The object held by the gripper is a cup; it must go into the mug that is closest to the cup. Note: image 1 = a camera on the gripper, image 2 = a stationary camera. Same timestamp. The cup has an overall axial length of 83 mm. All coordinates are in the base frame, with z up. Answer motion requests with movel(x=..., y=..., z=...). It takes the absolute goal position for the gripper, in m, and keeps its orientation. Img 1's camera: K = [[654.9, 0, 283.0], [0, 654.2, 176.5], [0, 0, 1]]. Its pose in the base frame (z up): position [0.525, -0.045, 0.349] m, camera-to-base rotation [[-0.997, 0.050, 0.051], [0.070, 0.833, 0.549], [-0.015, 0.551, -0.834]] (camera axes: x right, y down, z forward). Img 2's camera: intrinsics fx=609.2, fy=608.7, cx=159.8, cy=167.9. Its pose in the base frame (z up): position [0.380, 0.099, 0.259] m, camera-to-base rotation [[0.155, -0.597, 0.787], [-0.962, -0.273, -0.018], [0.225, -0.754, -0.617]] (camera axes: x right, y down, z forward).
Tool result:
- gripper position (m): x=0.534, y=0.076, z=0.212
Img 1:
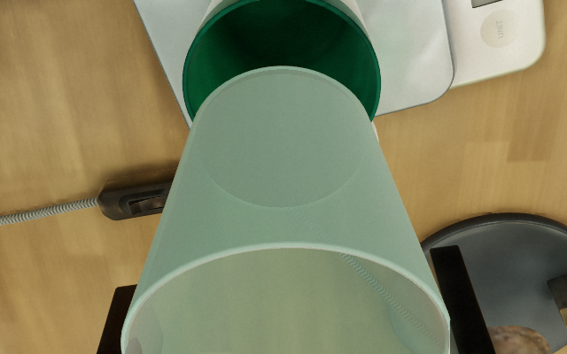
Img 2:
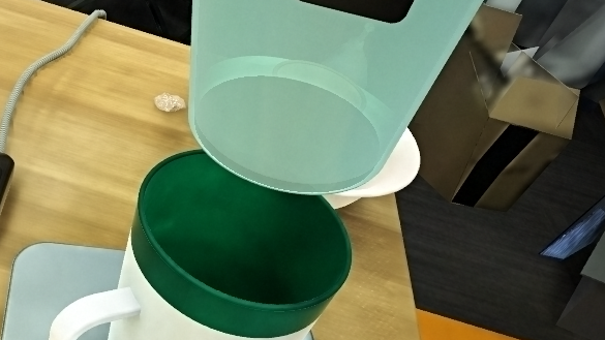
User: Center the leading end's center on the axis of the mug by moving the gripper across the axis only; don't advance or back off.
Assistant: movel(x=0.535, y=0.076, z=0.212)
